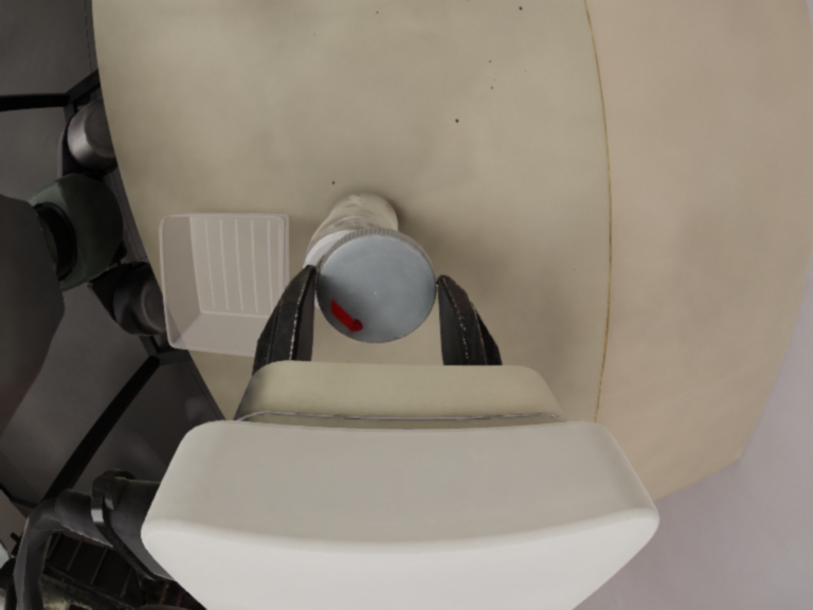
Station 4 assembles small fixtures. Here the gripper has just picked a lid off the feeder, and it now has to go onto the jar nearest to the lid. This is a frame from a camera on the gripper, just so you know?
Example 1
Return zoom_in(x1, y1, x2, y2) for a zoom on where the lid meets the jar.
zoom_in(230, 100, 510, 380)
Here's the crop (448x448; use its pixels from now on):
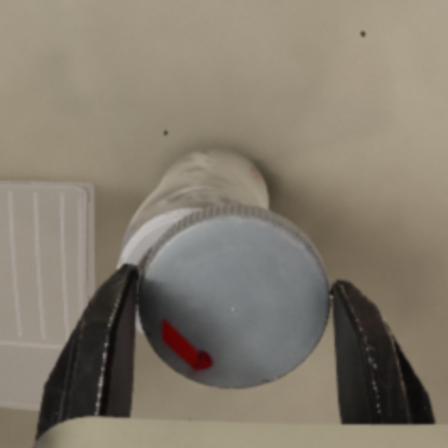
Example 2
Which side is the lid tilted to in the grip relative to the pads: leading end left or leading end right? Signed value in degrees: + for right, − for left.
0
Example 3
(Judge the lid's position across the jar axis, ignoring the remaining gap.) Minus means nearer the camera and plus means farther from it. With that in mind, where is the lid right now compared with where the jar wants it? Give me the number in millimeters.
-5 mm
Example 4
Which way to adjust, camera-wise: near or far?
Far.
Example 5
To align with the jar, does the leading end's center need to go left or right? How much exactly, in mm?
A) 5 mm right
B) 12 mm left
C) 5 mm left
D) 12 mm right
B
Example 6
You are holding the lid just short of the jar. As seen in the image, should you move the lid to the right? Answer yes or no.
No
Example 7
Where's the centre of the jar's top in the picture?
(191, 288)
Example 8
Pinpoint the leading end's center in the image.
(234, 294)
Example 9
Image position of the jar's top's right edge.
(265, 299)
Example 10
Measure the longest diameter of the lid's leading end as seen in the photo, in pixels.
187 px
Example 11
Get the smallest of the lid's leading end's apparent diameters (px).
171 px
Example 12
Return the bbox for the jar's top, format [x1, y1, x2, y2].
[118, 216, 265, 354]
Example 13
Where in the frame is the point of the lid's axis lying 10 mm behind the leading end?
(233, 310)
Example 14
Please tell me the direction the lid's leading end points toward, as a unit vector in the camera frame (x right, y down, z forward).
[-0.07, -0.45, 0.89]
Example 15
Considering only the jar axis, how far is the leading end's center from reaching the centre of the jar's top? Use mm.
13 mm
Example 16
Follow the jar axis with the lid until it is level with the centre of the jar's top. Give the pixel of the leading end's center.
(235, 277)
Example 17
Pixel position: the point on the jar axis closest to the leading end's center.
(186, 306)
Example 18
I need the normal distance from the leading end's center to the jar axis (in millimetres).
13 mm
